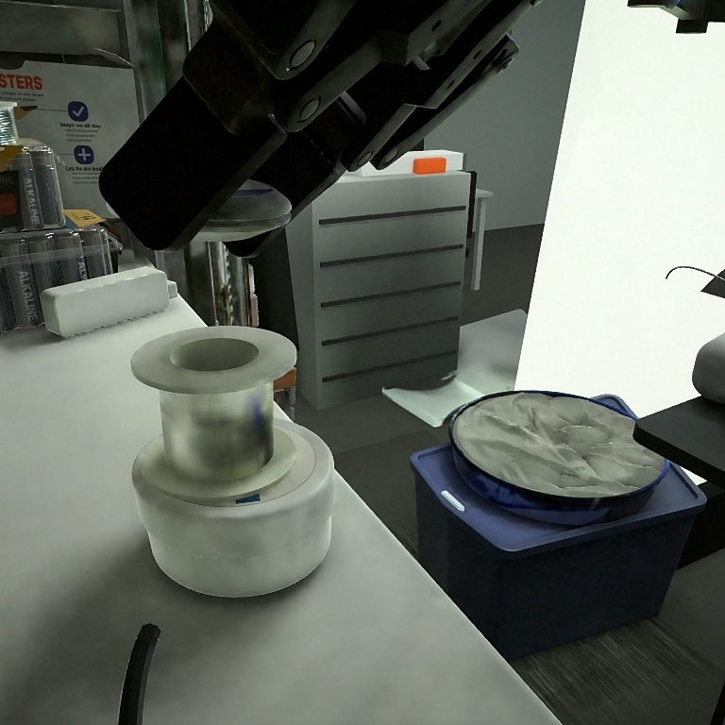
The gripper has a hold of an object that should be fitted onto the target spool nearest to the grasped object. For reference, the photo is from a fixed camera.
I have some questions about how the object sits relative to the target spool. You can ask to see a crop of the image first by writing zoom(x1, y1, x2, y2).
zoom(0, 200, 350, 550)
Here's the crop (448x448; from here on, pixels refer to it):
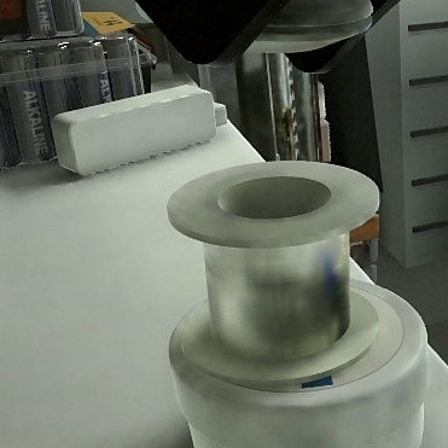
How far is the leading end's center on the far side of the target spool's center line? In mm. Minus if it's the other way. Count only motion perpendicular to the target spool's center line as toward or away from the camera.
-0.1
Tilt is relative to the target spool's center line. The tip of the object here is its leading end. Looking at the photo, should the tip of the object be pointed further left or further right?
It should be pointed further right.
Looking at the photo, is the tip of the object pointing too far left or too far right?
It's pointing too far left.
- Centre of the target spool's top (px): [274, 195]
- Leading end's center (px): [258, 36]
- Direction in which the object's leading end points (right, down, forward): [-0.10, 0.92, 0.39]
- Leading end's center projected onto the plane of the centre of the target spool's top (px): [273, 196]
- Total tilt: 6°
